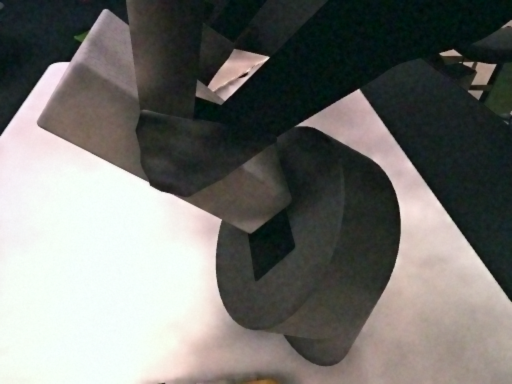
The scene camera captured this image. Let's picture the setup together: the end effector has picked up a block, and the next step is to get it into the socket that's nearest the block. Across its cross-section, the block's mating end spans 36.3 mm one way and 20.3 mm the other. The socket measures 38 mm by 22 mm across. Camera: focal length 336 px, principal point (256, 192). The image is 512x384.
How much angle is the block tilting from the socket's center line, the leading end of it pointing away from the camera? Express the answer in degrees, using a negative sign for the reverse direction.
+7
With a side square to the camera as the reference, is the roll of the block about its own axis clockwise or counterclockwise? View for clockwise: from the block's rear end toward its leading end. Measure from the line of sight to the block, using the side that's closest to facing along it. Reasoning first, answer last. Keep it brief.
Across its leading end, its midline runs from (243, 198) to (282, 166)
Square to the camera, that would run from (247, 206) to (277, 160)
So it's rolled about 28° clockwise
Final answer: clockwise
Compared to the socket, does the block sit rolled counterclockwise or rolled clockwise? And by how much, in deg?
counterclockwise, 2°
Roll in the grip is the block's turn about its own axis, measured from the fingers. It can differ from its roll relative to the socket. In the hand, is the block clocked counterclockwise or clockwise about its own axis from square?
counterclockwise
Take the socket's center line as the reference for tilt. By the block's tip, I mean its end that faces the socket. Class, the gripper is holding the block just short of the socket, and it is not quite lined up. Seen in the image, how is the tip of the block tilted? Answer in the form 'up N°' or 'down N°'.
down 9°
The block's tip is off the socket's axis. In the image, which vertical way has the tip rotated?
Down
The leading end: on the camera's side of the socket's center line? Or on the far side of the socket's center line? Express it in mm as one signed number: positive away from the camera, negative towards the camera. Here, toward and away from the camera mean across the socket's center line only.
+6.3
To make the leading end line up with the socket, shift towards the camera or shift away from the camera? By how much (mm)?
towards, 6.3 mm
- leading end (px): (262, 183)
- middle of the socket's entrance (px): (265, 220)
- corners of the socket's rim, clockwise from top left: (274, 165), (295, 247), (255, 283), (242, 201)
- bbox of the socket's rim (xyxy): [242, 165, 295, 283]
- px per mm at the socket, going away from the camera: 1.5
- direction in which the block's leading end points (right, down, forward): [0.70, 0.43, 0.57]
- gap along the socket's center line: 2.9 mm
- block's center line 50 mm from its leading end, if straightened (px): (127, 128)
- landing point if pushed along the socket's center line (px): (268, 185)
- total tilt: 11°
